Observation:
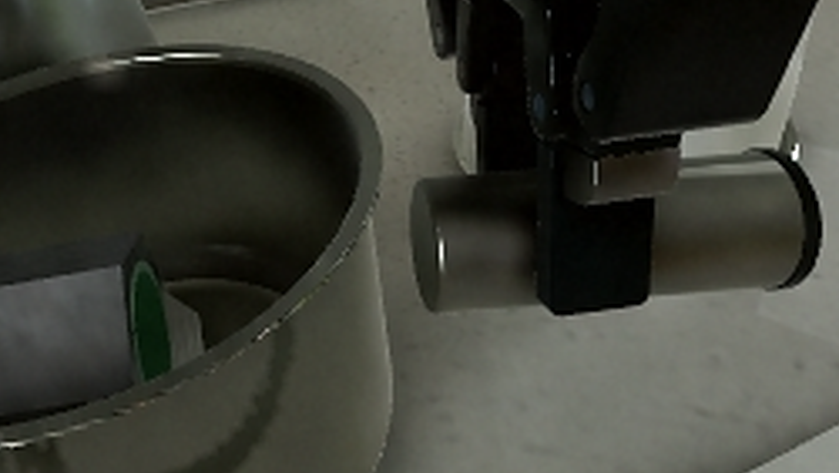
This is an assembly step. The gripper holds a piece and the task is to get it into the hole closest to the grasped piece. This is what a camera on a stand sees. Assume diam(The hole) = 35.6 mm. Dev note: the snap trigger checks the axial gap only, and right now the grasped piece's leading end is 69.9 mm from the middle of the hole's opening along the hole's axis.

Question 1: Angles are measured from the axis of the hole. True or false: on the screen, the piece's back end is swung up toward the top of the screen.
False
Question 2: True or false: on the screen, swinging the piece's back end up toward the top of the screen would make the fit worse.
False
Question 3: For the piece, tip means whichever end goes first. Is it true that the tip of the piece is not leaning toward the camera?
No
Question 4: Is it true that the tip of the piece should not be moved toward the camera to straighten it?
Yes
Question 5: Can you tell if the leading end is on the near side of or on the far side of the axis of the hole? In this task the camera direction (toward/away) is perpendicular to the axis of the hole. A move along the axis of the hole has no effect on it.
Near side
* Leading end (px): (422, 246)
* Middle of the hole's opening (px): (153, 337)
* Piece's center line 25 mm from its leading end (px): (530, 237)
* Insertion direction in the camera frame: [-0.98, 0.18, 0.04]
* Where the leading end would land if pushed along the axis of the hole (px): (123, 298)
